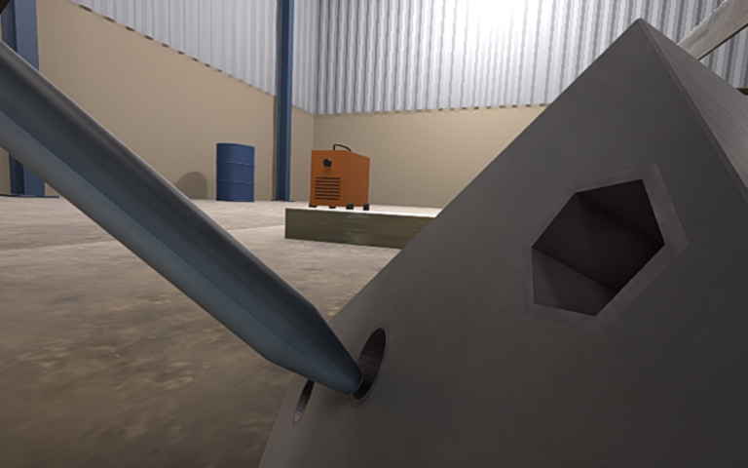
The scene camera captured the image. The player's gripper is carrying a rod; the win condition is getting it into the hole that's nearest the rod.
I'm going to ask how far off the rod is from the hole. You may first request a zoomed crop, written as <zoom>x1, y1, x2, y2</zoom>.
<zoom>180, 118, 530, 468</zoom>
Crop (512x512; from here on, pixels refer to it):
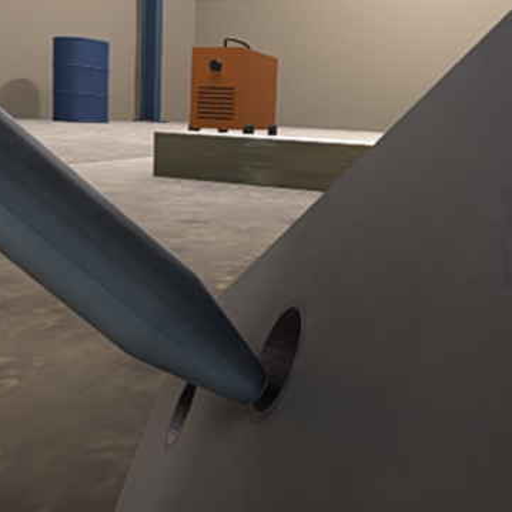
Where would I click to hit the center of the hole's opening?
(275, 357)
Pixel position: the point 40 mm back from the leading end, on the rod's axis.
(51, 220)
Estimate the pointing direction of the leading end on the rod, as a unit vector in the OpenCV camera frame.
[0.74, 0.67, 0.13]
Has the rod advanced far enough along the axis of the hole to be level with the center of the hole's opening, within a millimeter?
yes
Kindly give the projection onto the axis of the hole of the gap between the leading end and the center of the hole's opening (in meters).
0.0007 m
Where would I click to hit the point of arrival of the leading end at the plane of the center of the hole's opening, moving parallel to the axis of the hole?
(262, 392)
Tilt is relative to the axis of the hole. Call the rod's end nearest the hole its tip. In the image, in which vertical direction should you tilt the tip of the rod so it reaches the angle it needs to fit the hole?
Up
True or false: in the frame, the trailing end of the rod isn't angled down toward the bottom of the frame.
True
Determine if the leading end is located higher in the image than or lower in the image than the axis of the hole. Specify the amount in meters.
lower, 0.0055 m
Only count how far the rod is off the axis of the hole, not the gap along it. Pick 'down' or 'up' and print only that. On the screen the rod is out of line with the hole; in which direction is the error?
down
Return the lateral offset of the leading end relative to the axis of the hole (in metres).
0.0055 m
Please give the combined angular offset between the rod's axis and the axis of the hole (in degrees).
16 degrees
